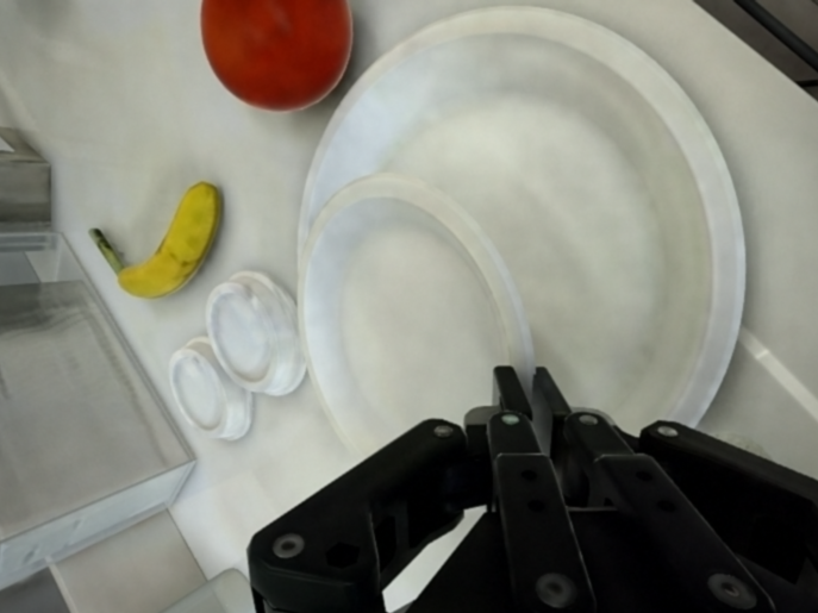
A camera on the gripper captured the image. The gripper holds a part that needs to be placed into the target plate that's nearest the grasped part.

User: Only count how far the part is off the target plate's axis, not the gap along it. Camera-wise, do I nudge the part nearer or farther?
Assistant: nearer

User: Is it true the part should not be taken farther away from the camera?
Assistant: Yes

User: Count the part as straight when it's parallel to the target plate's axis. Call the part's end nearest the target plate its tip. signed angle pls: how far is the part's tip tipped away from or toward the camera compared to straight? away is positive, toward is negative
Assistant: -9°

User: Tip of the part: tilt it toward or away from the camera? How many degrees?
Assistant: Away, 9°

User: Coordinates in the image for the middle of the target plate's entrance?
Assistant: (456,289)

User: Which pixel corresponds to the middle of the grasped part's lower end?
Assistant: (406,345)

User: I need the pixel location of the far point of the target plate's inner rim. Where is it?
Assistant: (317,334)

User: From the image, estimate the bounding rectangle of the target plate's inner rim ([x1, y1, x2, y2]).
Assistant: [308, 36, 708, 496]

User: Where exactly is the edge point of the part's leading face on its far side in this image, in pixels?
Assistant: (342,360)

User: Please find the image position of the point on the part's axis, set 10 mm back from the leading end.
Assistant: (390,350)

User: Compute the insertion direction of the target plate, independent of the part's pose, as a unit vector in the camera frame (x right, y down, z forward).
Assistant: [0.56, -0.21, 0.80]

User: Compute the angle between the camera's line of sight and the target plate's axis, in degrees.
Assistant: 32°

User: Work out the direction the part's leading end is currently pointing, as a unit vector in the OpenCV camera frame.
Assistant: [0.68, -0.23, 0.70]

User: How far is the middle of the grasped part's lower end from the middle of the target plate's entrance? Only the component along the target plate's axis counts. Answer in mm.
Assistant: 18.5 mm

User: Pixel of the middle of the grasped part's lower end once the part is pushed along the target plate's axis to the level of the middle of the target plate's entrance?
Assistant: (429,337)
